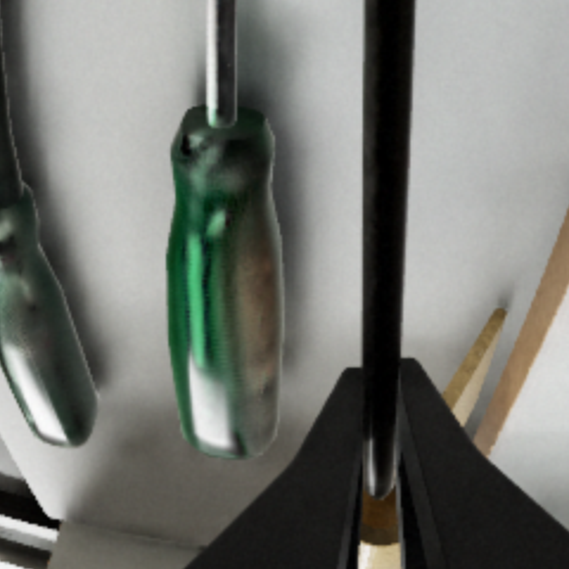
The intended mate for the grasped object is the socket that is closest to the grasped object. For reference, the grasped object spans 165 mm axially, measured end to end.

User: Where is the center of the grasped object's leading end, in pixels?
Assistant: x=377, y=497

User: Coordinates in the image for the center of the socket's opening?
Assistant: x=379, y=507

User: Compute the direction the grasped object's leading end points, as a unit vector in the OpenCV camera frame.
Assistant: [-0.01, 0.88, 0.47]

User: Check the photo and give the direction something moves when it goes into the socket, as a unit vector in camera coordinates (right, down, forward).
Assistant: [-0.10, 0.79, 0.61]

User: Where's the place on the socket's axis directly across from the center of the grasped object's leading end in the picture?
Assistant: x=380, y=503

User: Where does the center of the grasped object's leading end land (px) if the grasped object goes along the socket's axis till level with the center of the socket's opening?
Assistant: x=376, y=500

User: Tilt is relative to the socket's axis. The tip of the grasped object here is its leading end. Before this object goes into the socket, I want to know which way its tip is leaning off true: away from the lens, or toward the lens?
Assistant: Toward the lens

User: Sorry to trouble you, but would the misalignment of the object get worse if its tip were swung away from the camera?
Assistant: No

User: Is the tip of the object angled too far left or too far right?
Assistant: Too far right

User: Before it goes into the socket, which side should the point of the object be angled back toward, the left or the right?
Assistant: It should be angled back toward the left.

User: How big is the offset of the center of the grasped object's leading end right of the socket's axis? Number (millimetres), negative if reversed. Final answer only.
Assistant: -0.9

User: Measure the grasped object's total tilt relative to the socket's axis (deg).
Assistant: 11°
